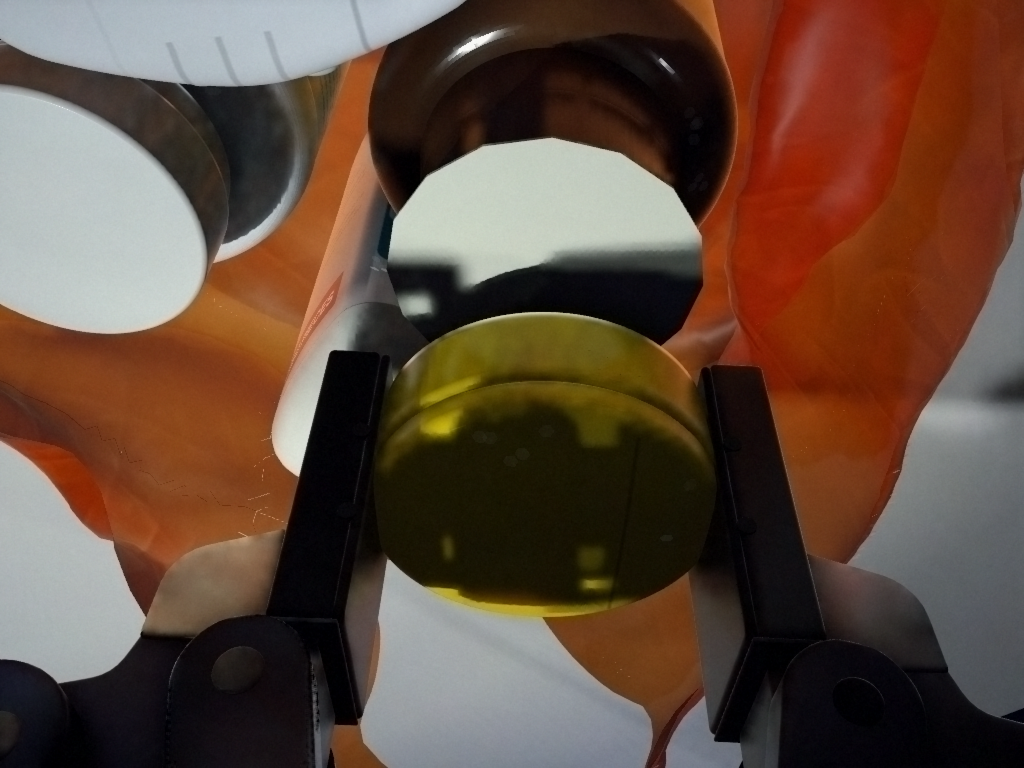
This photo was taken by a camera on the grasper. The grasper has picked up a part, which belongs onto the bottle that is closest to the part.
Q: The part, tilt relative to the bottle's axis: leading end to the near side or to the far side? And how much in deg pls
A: far side, 2 degrees
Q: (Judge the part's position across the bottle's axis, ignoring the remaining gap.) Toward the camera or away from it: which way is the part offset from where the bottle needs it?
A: Away
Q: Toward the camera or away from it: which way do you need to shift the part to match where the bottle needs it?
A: Toward
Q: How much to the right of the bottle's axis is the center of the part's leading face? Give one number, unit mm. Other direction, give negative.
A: +1
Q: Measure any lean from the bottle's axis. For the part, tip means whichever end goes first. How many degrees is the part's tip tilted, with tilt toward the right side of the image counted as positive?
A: -2°
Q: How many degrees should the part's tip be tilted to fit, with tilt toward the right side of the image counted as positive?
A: 2°
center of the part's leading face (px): (542, 433)
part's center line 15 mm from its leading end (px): (542, 533)
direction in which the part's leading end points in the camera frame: [0.03, -0.71, 0.71]
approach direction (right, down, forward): [0.06, -0.73, 0.68]
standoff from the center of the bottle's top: 9 mm
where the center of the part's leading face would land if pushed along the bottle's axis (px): (545, 381)
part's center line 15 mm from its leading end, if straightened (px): (538, 536)
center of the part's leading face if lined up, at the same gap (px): (541, 330)
